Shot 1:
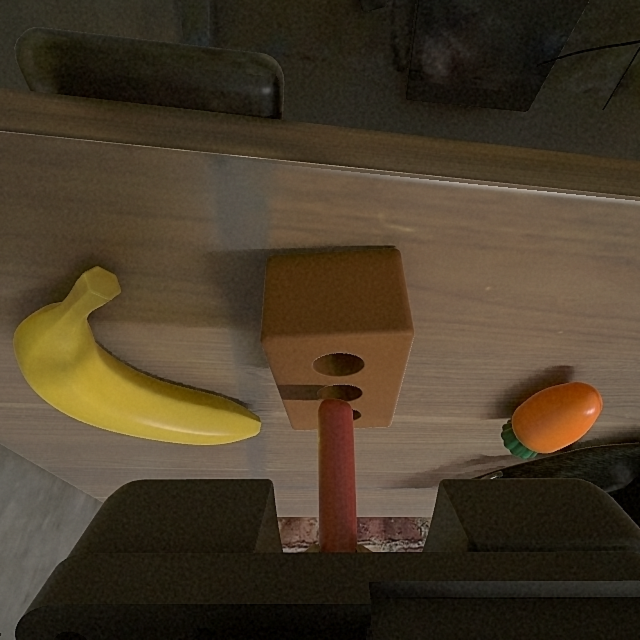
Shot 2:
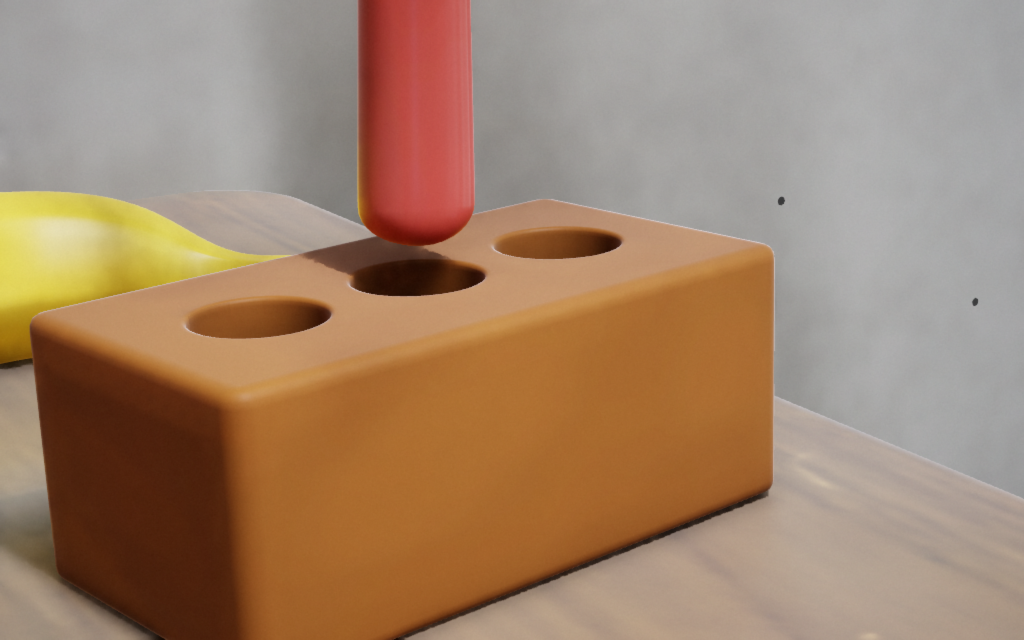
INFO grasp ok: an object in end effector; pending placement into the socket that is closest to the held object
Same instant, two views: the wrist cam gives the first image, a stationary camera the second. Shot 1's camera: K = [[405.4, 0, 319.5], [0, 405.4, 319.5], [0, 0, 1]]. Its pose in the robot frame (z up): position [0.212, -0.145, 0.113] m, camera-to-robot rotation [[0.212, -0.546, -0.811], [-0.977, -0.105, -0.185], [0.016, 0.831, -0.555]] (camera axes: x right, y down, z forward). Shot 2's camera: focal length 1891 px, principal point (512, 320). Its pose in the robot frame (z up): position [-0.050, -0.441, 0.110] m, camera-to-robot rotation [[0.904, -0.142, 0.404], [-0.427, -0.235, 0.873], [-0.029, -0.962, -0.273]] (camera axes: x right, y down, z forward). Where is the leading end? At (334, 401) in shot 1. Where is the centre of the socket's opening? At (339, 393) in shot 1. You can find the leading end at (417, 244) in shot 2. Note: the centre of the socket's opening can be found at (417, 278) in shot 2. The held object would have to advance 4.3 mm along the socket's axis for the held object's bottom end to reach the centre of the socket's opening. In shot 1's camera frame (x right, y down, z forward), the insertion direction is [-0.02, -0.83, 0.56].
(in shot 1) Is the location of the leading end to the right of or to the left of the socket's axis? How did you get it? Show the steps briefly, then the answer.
Leading end at (334, 401), socket at (339, 393)
Gap along the axis ≈ 4.3 mm
Pushed straight in, it lands at (334, 392)
Its miss has a component of 5.2 px to the left
Scale that way ≈ 2.26 px/mm
Offset = 5.2 / 2.26 = 2.3 mm
Final answer: left
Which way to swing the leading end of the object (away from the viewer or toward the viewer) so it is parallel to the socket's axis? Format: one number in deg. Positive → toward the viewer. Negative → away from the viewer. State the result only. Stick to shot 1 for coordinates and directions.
+4
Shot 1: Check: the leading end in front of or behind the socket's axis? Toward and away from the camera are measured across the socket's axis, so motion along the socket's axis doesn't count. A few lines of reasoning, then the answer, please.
Shot 1: leading end at (334, 401), socket at (339, 393)
Shot 2: leading end at (417, 244), socket at (417, 278)
Let g be the gap along the axis, d the offset away from shot 1's camera, and s the offset to the right in shot 1
s ≈ -2.3 mm
In shot 1 it looks 3.1 mm out along the axis: 0.92 g + 0.4 d = 3.1
In shot 2 it looks 0.2 mm across the axis (right is positive): -0.8 d + 0.6 s = 0.2
Solving: g = 4.2 mm, d = -2.0 mm
Final answer: in front
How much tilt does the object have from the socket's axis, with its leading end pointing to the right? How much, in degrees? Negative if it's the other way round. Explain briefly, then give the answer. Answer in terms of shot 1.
Leading end at (334, 401)
50 mm back along its center line: (327, 528)
If it were straight, that would be at (339, 529)
The difference has a component of 12.2 px to the left
At about 2.75 px/mm, that's 12.2 / 2.75 = 4.4 mm
Its back end leans asin(4.4 / 50) = 5° that way, so its leading end points to the right
Final answer: +5
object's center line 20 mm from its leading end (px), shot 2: (411, 108)
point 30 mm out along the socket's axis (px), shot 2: (408, 74)
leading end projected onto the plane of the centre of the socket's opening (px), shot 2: (418, 272)
